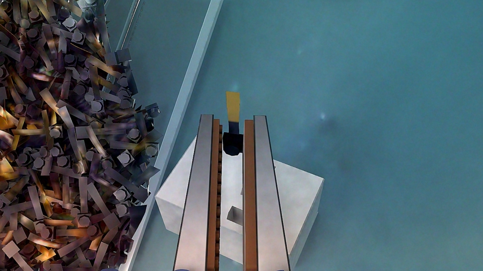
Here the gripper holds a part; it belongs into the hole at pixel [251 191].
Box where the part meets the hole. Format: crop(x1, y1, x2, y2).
crop(150, 100, 320, 270)
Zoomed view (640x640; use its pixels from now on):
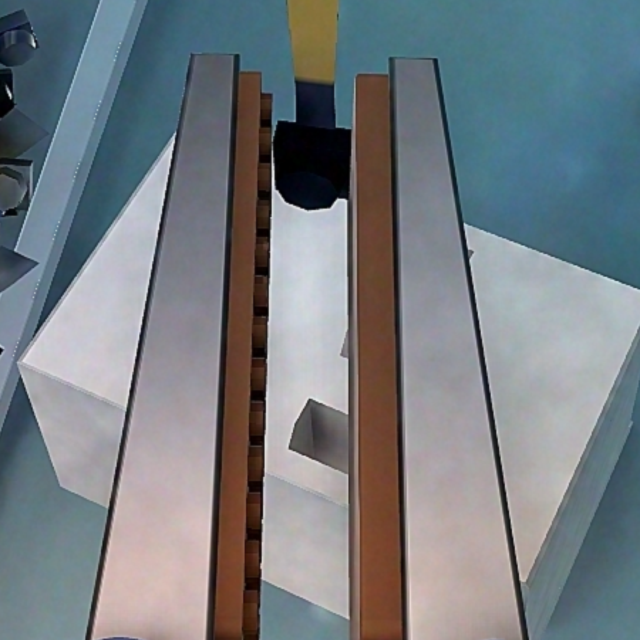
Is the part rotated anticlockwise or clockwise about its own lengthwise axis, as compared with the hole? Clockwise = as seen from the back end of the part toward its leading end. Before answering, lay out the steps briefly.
Across its leading end, its midline runs from (275, 188) to (350, 198)
Matched to the hole, that would run from (279, 180) to (347, 206)
So it's rolled about 17° anticlockwise
Final answer: anticlockwise
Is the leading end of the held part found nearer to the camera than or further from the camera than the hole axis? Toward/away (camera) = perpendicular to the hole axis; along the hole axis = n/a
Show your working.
Leading end at (312, 193), hole at (381, 344)
Gap along the axis ≈ 32.5 mm
Pushed straight in, it lands at (325, 362)
Its miss has a component of 14.5 px nearer to the camera
Scale that way ≈ 7.69 px/mm
Offset = 14.5 / 7.69 = 1.9 mm
Final answer: nearer
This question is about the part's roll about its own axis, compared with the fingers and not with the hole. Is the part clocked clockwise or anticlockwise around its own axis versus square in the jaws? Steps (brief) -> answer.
Across its leading end, its midline runs from (275, 188) to (350, 198)
Square in the fingers, that would run from (274, 193) to (350, 193)
So it's rolled about 10° clockwise
Final answer: clockwise
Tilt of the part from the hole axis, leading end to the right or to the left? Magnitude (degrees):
1° left
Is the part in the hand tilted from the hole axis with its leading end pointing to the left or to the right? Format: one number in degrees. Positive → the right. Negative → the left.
-1
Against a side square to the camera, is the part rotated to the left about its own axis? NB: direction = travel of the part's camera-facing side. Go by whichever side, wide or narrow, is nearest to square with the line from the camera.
yes
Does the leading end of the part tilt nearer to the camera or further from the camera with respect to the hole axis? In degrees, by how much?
2° nearer
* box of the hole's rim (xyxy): [341, 309, 428, 377]
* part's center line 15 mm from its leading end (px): (309, 92)
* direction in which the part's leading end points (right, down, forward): [0.01, 0.64, 0.77]
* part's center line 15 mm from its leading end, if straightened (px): (306, 97)
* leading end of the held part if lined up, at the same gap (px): (378, 175)
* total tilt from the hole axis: 2°
